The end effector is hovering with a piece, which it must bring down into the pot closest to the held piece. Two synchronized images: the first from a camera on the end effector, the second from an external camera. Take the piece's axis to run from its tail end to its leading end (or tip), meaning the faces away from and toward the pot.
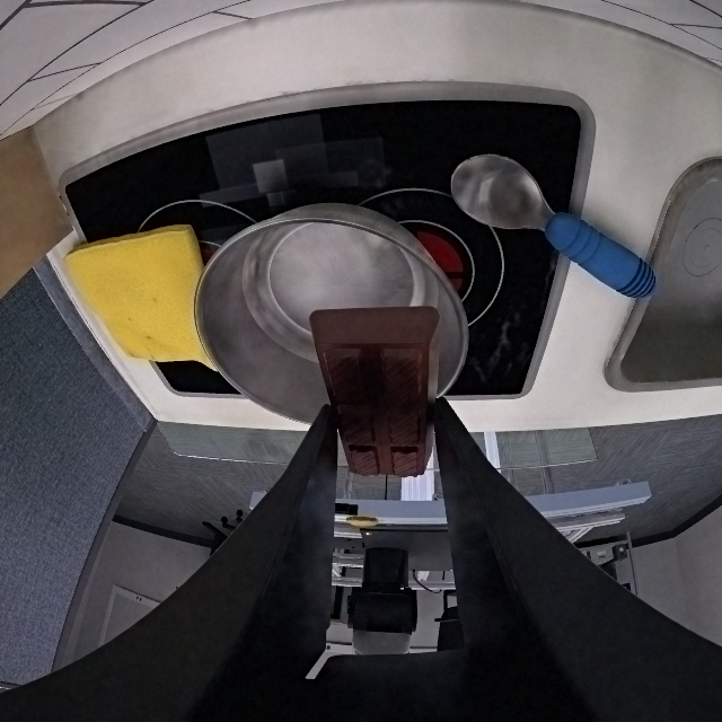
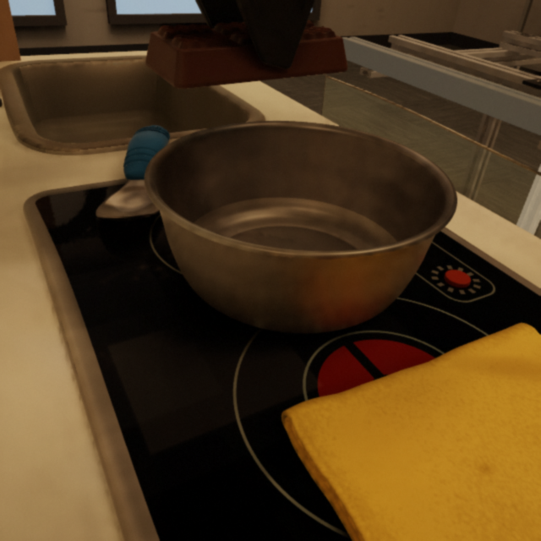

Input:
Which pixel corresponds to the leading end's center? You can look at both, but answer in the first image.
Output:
(382, 395)

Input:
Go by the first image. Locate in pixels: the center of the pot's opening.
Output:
(325, 349)

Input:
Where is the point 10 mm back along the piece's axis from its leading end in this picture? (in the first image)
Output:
(380, 420)

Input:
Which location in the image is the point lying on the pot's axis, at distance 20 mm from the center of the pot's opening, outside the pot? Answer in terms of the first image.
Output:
(317, 386)

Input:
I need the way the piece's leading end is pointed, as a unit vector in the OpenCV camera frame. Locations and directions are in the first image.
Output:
[0.09, -0.71, 0.70]

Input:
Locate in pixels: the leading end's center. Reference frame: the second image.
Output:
(248, 68)

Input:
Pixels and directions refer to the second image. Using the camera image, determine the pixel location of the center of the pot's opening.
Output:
(301, 171)

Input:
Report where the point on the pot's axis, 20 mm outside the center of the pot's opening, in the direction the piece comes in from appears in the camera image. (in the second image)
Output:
(306, 121)

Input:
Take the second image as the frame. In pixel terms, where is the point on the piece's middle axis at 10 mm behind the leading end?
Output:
(249, 39)

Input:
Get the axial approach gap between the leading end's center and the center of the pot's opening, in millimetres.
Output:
33.2 mm

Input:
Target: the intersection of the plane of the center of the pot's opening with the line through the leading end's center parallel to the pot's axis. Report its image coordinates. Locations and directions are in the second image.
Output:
(245, 151)

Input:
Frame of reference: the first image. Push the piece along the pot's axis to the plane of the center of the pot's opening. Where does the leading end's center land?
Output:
(386, 327)

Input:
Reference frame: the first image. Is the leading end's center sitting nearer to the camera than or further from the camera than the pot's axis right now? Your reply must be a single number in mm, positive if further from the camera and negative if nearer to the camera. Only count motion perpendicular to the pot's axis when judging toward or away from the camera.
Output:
-16.8

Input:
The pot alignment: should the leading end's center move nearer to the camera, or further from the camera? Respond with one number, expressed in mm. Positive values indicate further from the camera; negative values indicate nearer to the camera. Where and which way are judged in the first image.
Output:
16.8

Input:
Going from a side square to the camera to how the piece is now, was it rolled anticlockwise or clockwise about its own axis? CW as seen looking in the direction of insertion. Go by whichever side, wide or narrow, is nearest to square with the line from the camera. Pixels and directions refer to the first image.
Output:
anticlockwise

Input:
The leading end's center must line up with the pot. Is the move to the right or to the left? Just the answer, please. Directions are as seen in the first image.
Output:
left

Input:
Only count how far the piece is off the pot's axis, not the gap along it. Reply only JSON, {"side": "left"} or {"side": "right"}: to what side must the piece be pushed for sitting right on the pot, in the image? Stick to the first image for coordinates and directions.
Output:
{"side": "left"}
